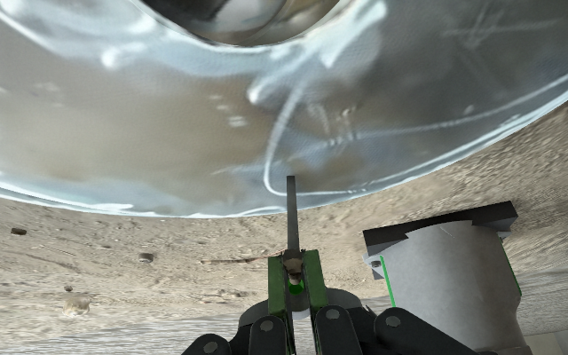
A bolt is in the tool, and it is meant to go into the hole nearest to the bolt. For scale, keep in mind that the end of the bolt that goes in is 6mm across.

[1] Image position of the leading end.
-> [295, 279]
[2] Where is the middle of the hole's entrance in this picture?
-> [295, 285]
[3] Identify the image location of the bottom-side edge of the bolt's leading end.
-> [295, 285]
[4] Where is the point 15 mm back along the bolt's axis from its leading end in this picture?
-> [293, 267]
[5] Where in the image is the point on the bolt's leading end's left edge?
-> [289, 279]
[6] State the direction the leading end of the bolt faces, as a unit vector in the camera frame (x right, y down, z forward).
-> [0.07, 0.62, 0.78]
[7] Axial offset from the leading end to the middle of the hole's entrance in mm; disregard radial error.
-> Can't tell exactly from nearly end-on: about 0 to 6 mm. A look from the side would settle it.
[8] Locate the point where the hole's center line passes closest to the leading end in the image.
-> [295, 284]
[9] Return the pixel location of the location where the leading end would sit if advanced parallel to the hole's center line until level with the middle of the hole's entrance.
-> [295, 280]
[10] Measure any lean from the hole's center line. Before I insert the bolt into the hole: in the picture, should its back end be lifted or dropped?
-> Dropped
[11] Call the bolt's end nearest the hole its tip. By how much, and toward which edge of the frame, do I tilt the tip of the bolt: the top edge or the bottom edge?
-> 8° toward the top edge
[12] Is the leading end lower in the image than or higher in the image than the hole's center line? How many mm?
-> 2.4 mm higher
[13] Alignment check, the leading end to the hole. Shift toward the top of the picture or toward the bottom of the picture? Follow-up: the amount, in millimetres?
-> 2.4 mm down
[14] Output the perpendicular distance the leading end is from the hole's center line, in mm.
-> 2.4
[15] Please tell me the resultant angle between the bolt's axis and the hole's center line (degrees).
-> 8
